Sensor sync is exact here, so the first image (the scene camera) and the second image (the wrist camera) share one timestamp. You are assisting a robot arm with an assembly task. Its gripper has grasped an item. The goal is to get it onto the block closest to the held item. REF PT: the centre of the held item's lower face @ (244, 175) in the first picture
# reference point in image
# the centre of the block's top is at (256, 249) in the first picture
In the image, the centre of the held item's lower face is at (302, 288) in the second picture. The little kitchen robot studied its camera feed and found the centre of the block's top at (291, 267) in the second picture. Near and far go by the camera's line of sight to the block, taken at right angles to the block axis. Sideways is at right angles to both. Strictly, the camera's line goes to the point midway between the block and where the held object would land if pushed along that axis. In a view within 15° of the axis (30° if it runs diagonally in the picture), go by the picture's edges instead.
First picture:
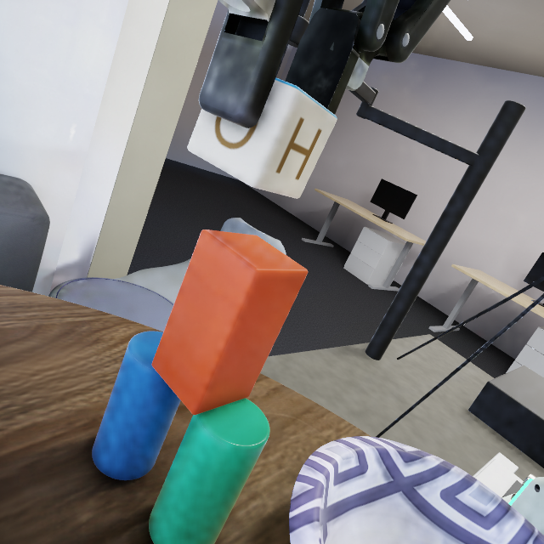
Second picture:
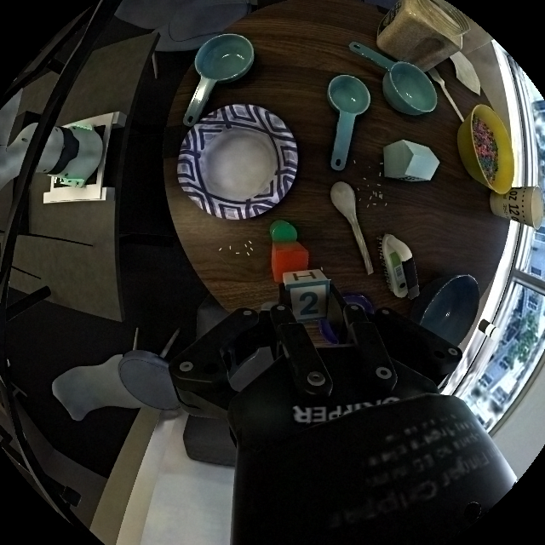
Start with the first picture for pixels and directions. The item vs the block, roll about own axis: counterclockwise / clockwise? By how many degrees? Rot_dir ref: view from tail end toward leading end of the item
8.2° counterclockwise
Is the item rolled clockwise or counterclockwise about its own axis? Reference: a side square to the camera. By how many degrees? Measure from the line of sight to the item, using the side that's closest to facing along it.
35.4° clockwise
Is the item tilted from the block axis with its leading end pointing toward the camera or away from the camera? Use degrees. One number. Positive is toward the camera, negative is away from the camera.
1.1
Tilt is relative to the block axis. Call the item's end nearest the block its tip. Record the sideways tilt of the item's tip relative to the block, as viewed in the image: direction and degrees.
Left, 1.9°
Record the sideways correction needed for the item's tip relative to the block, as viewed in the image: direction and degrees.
Right, 1.9°
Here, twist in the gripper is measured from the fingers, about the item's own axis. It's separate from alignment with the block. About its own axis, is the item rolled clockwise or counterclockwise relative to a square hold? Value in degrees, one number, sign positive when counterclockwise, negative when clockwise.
7.5
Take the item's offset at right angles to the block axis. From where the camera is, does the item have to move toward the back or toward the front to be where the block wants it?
front
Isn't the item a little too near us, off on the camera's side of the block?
No
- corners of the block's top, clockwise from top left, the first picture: (200, 227), (256, 234), (310, 270), (256, 269)
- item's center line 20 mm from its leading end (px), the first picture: (269, 119)
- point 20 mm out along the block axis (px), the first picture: (279, 197)
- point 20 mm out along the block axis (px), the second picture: (295, 273)
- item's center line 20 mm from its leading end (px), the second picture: (306, 297)
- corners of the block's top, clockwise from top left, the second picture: (276, 250), (309, 251), (306, 283), (274, 282)
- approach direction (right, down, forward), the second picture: [-0.05, -0.29, 0.96]
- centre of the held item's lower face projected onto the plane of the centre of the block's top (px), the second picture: (298, 279)
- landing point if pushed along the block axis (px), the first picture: (222, 233)
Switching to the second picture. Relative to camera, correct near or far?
Near
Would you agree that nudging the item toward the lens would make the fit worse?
No
